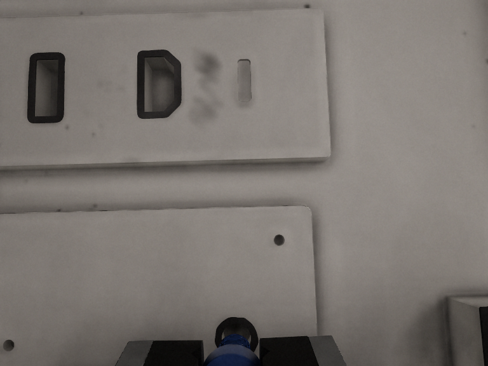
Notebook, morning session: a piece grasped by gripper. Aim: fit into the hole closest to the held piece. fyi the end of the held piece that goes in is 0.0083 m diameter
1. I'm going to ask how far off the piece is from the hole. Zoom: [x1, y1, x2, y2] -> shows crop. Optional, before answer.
[180, 256, 290, 366]
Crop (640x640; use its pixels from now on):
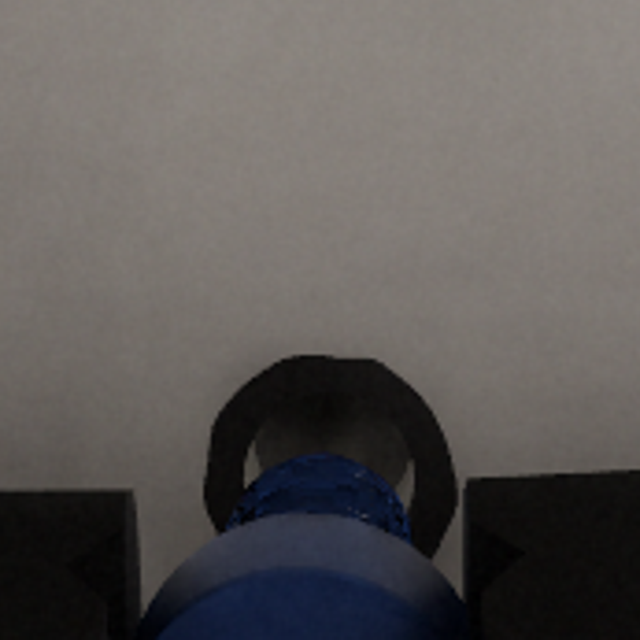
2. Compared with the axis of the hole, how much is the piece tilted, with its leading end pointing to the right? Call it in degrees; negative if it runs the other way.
0
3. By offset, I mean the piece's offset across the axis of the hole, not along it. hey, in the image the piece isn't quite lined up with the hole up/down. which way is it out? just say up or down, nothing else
up
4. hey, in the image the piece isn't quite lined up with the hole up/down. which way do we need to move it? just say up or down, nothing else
down
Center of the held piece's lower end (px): (319,548)
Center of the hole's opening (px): (328,480)
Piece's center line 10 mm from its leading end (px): (313,613)
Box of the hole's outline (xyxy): [243, 391, 414, 570]
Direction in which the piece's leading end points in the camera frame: [0.00, 0.14, 0.99]
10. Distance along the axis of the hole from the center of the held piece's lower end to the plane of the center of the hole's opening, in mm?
Can't tell exactly from nearly end-on: probably 18 to 32 mm. A side view would settle it.
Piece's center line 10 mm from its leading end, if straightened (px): (311,619)
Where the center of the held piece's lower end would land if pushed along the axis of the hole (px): (331,437)
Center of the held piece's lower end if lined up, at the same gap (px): (316,600)
